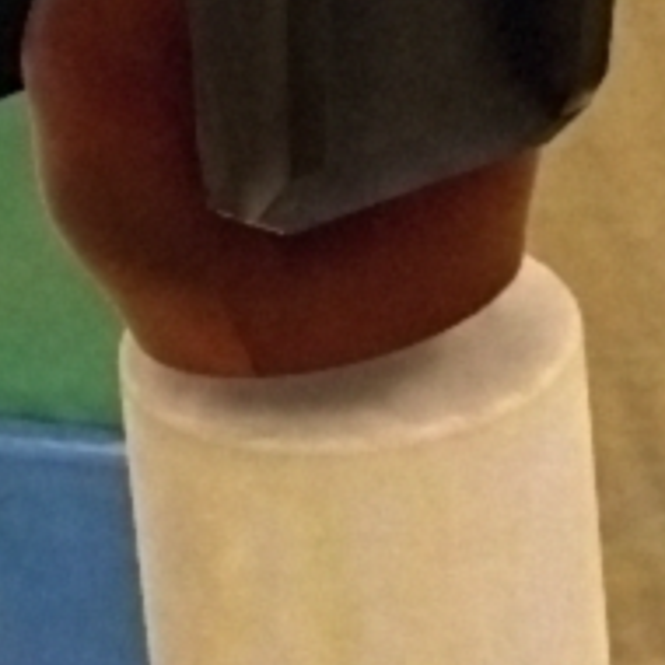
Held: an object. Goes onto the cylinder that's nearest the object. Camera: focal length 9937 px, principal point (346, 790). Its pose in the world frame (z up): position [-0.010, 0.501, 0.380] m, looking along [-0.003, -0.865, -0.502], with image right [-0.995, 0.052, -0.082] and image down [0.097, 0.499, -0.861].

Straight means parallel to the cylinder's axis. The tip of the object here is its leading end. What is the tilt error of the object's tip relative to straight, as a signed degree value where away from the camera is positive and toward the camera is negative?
-4.1°
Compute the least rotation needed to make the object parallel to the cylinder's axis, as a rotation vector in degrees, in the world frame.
[-4, -7, 0]
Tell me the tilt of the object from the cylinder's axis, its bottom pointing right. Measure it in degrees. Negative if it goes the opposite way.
7.0
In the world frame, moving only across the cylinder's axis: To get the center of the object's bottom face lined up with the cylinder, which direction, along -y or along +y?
-y
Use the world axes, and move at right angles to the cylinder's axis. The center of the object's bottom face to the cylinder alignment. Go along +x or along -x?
-x
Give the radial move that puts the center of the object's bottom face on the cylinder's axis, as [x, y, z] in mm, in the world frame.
[-1.1, -1.4, 0.0]
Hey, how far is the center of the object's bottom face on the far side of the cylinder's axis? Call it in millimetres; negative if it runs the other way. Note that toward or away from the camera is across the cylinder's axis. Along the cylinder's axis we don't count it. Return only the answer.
-1.4
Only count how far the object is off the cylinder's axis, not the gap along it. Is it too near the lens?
Yes
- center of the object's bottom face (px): (328, 288)
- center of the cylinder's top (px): (348, 326)
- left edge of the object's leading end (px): (125, 330)
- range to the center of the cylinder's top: 62.9 cm
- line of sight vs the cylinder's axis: 62.6°
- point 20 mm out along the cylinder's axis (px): (322, 41)
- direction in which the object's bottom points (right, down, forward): [0.21, 0.88, 0.43]
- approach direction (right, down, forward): [0.08, 0.86, 0.50]
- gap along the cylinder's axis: 3.5 mm
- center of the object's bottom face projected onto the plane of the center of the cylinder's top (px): (332, 338)
